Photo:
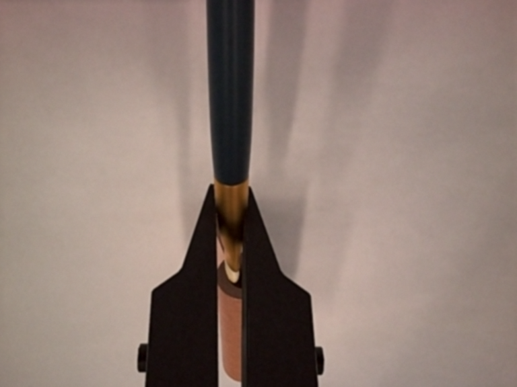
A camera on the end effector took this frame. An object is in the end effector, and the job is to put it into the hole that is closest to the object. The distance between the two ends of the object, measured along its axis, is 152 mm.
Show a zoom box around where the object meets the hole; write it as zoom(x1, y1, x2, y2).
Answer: zoom(160, 220, 290, 350)
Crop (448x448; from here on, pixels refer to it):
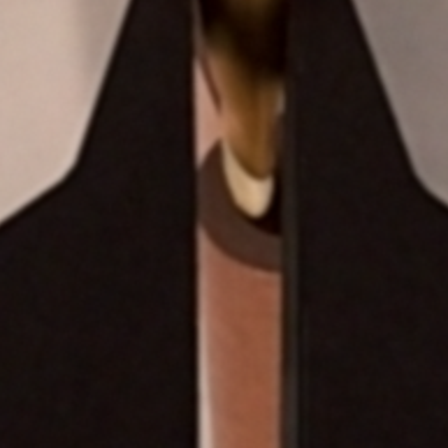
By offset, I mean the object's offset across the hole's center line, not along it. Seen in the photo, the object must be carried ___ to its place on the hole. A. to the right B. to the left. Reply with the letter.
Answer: A
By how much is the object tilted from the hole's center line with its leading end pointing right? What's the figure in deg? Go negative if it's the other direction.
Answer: -1.0
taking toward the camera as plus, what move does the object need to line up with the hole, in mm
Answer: -4 mm
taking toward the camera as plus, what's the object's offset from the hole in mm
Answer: +4 mm
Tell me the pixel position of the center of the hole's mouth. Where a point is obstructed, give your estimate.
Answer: (287, 191)
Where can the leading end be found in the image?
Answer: (246, 201)
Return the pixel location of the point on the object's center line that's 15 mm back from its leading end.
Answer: (246, 97)
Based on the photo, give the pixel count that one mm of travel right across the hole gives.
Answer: 12.4
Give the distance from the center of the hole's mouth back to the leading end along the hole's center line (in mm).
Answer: 5
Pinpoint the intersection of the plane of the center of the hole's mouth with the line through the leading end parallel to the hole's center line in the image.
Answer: (248, 236)
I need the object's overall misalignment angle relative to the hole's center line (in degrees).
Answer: 1.6
